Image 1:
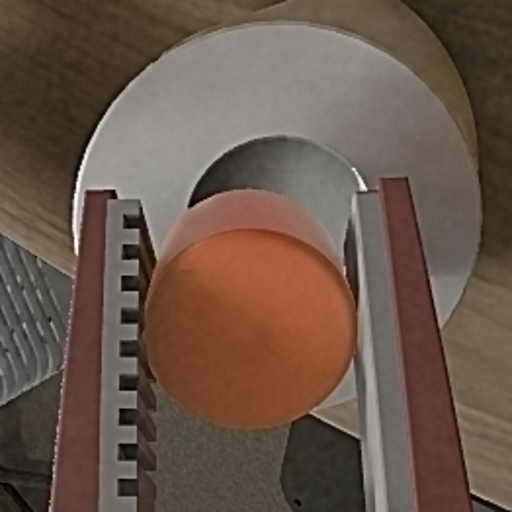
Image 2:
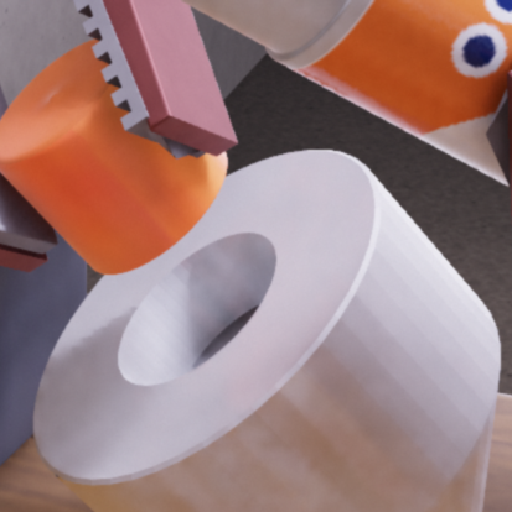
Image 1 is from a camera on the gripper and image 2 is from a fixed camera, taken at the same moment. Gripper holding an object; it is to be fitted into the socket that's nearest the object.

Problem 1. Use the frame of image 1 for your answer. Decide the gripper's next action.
Shift the object 6.0 mm right and 2.3 mm to the near side. Then slide it straight in.

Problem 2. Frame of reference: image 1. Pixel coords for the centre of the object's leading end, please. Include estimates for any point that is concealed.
(248, 278)

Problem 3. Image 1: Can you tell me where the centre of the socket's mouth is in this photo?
(280, 229)

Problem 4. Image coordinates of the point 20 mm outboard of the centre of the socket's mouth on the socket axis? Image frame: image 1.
(287, 264)

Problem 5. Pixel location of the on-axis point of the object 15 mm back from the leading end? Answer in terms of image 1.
(249, 310)

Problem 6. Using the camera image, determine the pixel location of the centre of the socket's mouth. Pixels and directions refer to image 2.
(195, 307)

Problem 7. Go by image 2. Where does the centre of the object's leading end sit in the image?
(156, 207)

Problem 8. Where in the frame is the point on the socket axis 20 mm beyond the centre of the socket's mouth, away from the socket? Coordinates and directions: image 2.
(114, 224)

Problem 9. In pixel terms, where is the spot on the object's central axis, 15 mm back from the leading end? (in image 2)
(95, 142)

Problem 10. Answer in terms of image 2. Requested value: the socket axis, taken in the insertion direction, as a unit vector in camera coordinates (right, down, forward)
[0.65, 0.64, 0.40]

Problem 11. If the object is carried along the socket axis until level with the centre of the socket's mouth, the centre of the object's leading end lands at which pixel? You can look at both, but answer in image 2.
(224, 279)

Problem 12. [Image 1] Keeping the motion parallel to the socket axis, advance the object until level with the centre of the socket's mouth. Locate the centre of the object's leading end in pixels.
(246, 247)

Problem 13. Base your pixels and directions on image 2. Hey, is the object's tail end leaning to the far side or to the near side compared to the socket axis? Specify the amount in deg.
1° to the near side

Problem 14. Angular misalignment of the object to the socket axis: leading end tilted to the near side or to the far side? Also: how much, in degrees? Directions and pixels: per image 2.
1° to the far side
